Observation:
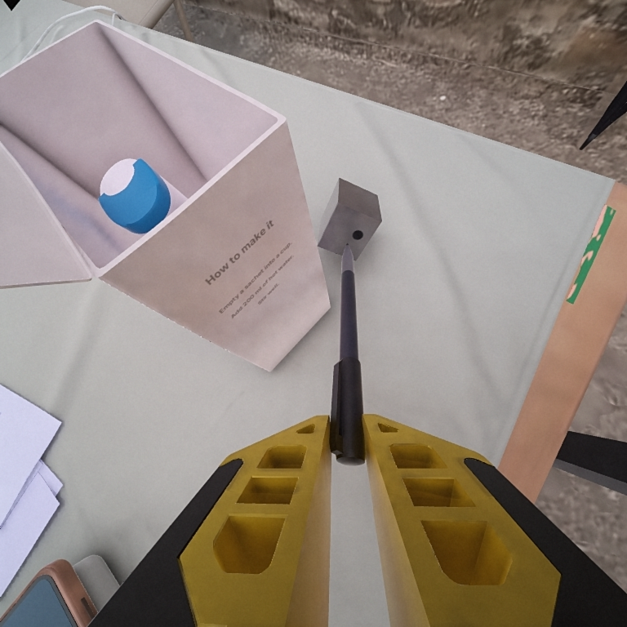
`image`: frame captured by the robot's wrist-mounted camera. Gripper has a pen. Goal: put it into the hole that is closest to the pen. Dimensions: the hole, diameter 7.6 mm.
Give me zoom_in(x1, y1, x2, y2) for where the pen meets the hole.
zoom_in(300, 200, 400, 300)
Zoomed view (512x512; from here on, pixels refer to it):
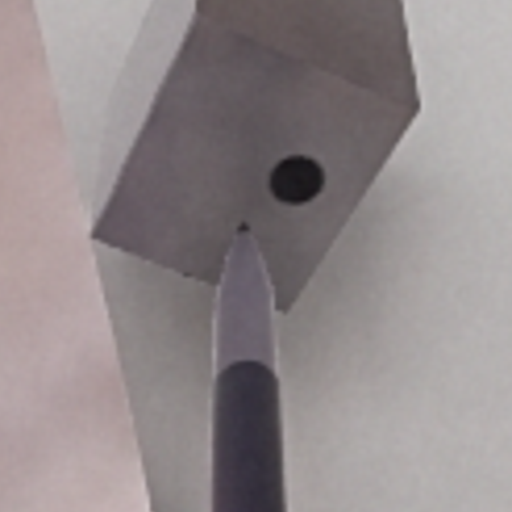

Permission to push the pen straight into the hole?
No. Tilt the pen's back end 5° to the far side, pivoting on its leading end. Shift the pen 7.9 mm right and 5.8 mm to the near side. Then slide it straight in.

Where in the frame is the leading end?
(243, 223)

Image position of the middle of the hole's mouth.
(296, 180)

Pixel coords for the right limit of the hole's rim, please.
(323, 178)

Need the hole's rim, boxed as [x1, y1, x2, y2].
[269, 156, 323, 204]

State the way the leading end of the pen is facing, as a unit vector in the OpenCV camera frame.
[0.09, -0.70, 0.71]

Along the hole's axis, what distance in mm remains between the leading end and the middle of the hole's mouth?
1.2 mm

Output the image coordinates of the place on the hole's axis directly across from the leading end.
(296, 185)

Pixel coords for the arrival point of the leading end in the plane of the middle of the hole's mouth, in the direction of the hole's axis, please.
(243, 219)
